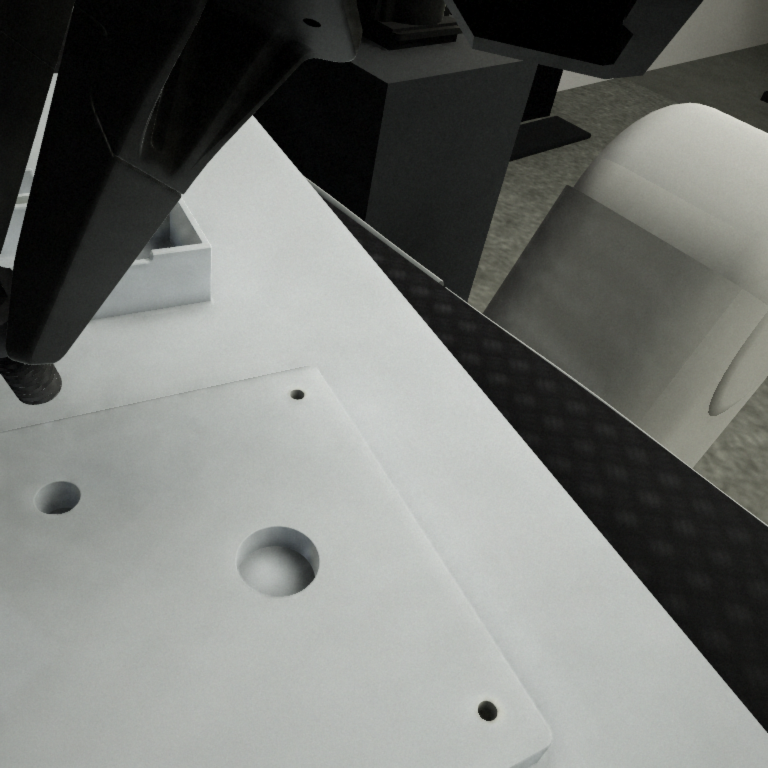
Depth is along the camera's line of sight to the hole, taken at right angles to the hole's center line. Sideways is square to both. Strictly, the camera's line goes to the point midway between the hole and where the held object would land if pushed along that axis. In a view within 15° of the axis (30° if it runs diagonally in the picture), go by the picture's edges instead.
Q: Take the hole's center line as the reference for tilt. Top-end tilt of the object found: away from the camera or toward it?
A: The top end is tilted 14.5° toward the camera.
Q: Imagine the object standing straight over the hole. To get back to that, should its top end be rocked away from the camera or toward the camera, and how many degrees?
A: Away from the camera, 14.5 degrees.
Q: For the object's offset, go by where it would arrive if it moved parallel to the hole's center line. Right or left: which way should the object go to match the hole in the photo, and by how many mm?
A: Left, 0.8 mm
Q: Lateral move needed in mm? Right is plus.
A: -0.8 mm
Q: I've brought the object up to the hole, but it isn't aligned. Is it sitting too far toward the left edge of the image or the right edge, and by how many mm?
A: The right edge, 0.8 mm
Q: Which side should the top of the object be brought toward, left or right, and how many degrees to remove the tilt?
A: Right, 11.3°
